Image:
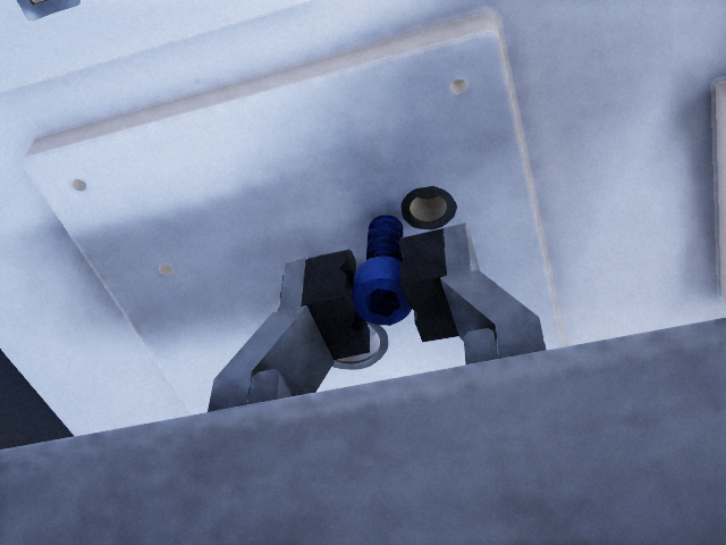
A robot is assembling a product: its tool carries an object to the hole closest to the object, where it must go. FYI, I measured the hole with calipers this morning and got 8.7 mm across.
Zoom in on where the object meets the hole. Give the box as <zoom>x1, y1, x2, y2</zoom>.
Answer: <zoom>250, 120, 470, 340</zoom>
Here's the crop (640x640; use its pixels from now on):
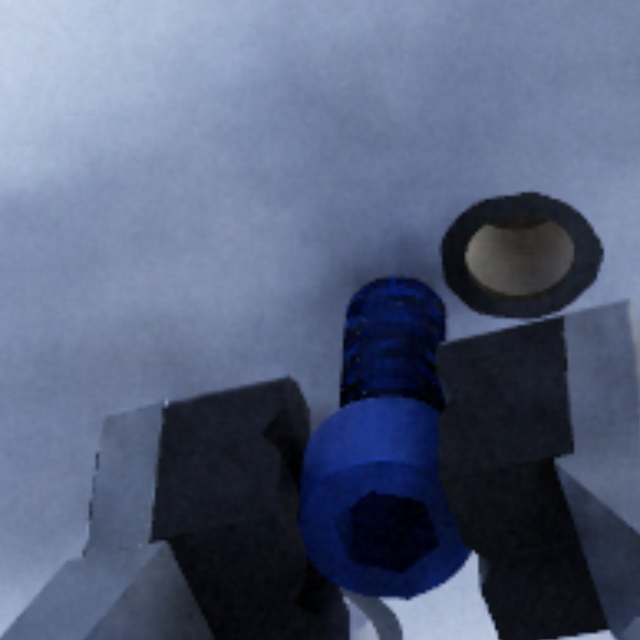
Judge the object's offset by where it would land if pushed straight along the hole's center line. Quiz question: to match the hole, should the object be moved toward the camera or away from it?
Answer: Toward it
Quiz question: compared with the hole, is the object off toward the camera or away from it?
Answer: Away from it
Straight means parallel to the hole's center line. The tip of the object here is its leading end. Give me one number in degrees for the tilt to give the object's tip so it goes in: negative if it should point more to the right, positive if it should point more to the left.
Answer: +2.1°
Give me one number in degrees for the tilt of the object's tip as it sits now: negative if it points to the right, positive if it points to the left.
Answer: -2.1°
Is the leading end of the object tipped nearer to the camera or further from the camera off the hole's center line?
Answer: Further
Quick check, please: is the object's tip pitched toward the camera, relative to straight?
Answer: No
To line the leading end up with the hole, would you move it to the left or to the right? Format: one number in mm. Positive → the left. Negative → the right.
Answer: -10
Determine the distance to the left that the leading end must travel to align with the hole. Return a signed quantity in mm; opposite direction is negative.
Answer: -10
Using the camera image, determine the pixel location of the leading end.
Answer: [396, 315]
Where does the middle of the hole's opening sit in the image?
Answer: [520, 258]
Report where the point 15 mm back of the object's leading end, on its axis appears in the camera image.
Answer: [387, 425]
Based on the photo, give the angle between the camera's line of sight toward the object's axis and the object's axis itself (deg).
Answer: 33.8°
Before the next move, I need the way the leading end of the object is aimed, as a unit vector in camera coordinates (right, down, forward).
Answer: [0.07, -0.60, 0.80]
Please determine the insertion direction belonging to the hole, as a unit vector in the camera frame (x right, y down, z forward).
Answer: [0.03, -0.65, 0.76]
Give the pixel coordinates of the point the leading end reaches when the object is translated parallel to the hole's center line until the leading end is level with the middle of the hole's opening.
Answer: [396, 295]
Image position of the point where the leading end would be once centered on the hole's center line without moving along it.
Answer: [521, 278]
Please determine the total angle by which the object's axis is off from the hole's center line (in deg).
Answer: 4.4°
